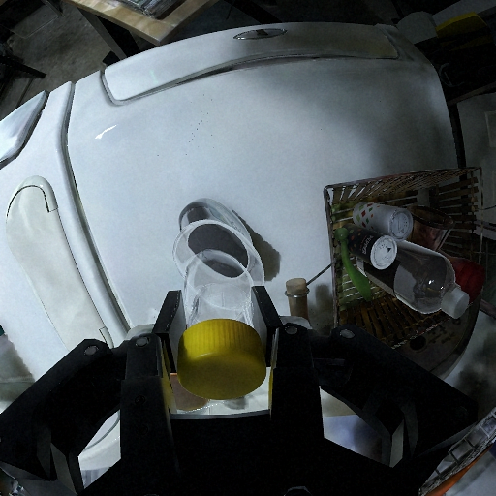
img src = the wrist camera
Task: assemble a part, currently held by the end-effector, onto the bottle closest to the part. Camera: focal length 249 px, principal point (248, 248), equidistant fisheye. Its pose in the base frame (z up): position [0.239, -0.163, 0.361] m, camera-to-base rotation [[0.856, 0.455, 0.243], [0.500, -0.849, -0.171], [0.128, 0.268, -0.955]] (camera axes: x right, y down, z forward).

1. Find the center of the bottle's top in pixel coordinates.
(220, 335)
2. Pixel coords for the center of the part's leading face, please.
(220, 347)
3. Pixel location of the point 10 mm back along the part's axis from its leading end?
(221, 366)
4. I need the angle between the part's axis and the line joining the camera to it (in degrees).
49
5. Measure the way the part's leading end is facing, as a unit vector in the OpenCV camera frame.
[-0.14, -0.44, 0.89]
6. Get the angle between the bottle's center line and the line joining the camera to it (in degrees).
36
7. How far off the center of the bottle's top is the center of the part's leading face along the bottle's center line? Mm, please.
4 mm
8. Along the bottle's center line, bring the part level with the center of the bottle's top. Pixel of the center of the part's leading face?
(219, 341)
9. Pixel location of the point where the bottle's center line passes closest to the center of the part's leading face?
(221, 341)
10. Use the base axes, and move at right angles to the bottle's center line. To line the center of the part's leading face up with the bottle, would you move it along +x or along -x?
-x
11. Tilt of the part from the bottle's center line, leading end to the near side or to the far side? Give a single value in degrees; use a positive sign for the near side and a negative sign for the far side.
10
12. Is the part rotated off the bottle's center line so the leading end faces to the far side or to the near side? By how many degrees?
10° to the near side
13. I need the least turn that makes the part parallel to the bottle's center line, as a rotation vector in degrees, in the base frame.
[-9, -6, 0]
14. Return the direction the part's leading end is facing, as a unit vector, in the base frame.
[-0.10, 0.15, -0.98]
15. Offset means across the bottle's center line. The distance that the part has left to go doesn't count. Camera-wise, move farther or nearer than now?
Nearer
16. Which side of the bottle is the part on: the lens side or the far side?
the far side
